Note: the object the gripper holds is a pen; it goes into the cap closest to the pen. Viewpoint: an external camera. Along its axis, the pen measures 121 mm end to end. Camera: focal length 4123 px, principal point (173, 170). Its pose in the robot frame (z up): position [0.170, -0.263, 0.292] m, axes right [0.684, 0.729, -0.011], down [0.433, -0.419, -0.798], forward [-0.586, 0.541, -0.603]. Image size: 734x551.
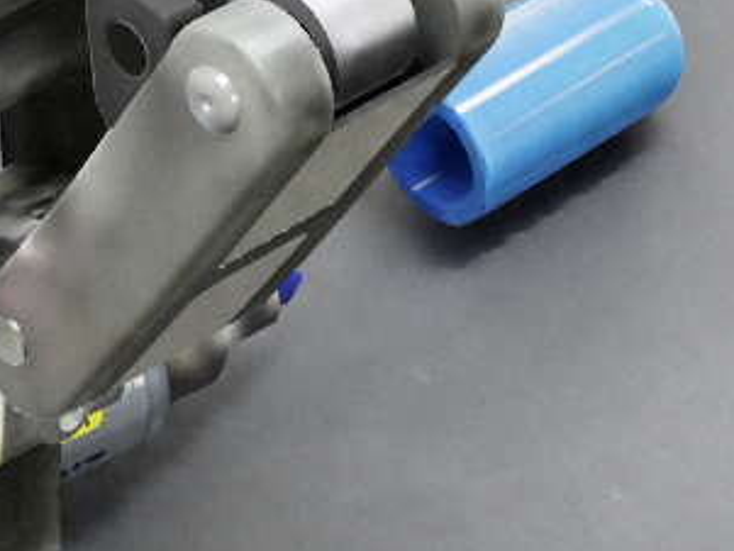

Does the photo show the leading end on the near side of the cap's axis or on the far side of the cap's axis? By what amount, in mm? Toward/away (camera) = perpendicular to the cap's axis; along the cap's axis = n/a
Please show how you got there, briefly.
Leading end at (299, 274), cap at (431, 157)
Gap along the axis ≈ 25.5 mm
Pushed straight in, it lands at (459, 178)
Its miss has a component of 13.1 px to the near side
Scale that way ≈ 5.19 px/mm
Offset = 13.1 / 5.19 = 2.5 mm
Final answer: 2.5 mm to the near side
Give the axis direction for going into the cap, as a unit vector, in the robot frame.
[0.00, 1.00, 0.00]
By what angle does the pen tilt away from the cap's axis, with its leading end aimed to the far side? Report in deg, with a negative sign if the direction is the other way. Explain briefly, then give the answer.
If it were straight, the pen would be seen about 56° from end-on
It's seen about 53° from end-on
Its back end leans 56 - 53 = 3° to the near side, so its leading end points to the far side
Final answer: 3
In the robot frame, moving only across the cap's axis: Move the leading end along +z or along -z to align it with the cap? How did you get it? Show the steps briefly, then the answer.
Move toward the bottom of the picture ≈ -3.7 mm, along [0.74, 0.00, -0.67]
Move to the far side ≈ 2.5 mm, along [-0.67, 0.00, -0.74]
z: -3.7 × -0.67 + 2.5 × -0.74 = 0.6 mm
Final answer: +z
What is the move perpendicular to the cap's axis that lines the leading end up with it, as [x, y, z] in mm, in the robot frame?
[-4.4, 0.0, 0.6]
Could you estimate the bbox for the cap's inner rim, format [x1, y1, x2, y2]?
[390, 104, 472, 209]
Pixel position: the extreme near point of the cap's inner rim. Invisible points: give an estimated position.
(460, 139)
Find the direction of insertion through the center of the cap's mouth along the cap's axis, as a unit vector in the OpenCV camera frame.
[0.73, -0.42, 0.54]
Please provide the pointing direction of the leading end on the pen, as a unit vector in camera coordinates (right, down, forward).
[0.74, -0.33, 0.59]
